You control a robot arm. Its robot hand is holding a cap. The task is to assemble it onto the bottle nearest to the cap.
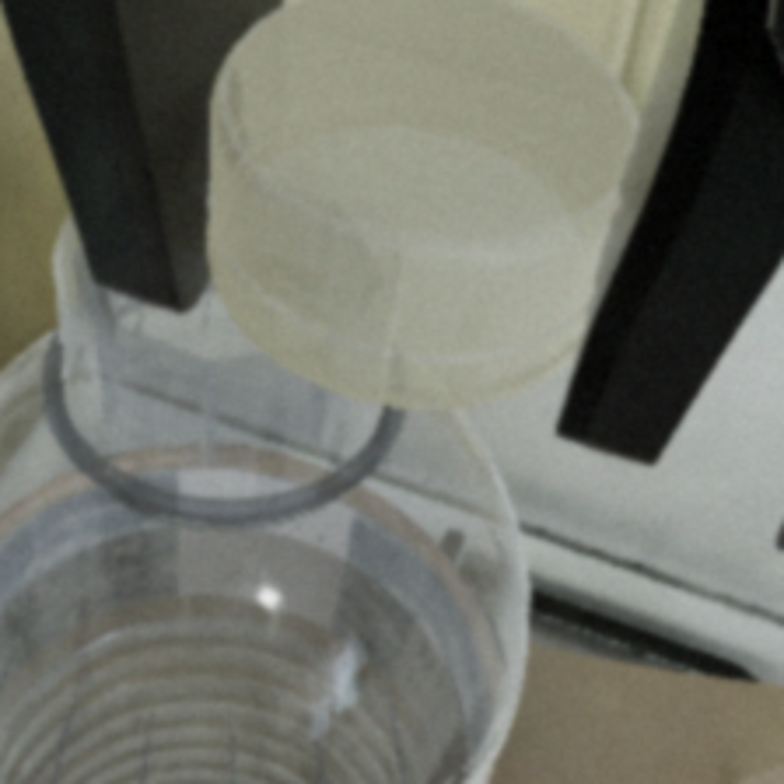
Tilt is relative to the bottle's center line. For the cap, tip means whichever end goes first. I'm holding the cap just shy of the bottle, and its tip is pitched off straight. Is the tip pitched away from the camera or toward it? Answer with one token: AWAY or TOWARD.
AWAY
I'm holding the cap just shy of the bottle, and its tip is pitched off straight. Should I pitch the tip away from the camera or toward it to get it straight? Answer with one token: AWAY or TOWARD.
TOWARD
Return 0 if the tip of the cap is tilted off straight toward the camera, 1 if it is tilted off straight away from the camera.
1
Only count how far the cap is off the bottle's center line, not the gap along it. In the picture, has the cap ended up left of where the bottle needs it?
No
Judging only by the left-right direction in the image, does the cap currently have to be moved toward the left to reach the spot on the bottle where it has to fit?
Yes
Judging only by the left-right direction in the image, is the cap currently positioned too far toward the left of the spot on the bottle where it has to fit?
No
